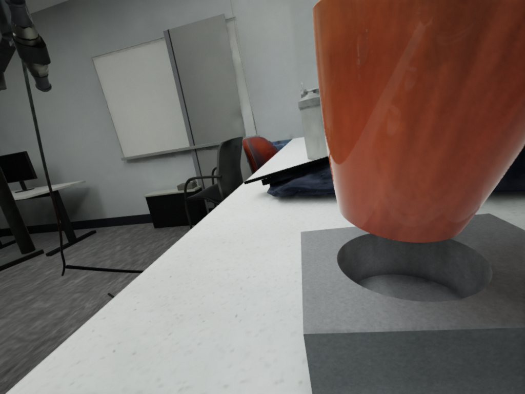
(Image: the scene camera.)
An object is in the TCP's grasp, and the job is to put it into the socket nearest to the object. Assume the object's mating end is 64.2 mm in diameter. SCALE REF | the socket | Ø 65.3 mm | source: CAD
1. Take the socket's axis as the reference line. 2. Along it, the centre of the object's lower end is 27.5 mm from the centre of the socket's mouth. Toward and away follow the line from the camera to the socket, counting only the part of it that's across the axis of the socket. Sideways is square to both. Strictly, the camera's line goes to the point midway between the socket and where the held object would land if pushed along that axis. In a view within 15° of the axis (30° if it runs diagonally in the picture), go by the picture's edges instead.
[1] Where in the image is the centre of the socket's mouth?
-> (404, 257)
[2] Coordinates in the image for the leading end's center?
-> (395, 211)
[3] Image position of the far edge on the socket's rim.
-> (403, 230)
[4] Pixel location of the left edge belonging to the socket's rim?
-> (338, 252)
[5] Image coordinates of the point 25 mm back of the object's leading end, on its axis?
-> (405, 158)
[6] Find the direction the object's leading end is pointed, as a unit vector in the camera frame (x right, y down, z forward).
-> [0.05, 0.90, 0.43]
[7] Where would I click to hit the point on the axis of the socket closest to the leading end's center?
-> (403, 206)
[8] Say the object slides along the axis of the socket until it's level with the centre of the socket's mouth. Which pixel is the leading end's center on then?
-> (396, 265)
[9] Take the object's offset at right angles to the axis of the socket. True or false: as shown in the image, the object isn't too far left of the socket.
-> False
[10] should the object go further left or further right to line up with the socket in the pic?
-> further right
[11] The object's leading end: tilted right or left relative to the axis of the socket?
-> Left
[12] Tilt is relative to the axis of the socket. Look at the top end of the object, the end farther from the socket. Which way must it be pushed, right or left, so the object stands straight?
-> Left
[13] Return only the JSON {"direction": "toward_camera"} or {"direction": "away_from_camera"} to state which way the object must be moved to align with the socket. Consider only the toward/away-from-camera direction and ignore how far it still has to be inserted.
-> {"direction": "away_from_camera"}
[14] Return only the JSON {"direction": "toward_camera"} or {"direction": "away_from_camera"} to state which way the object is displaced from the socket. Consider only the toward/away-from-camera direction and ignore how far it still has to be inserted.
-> {"direction": "toward_camera"}
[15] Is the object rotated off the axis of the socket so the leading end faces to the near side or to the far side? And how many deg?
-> 6.7° to the far side
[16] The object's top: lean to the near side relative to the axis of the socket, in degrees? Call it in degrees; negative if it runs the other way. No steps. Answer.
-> 6.7
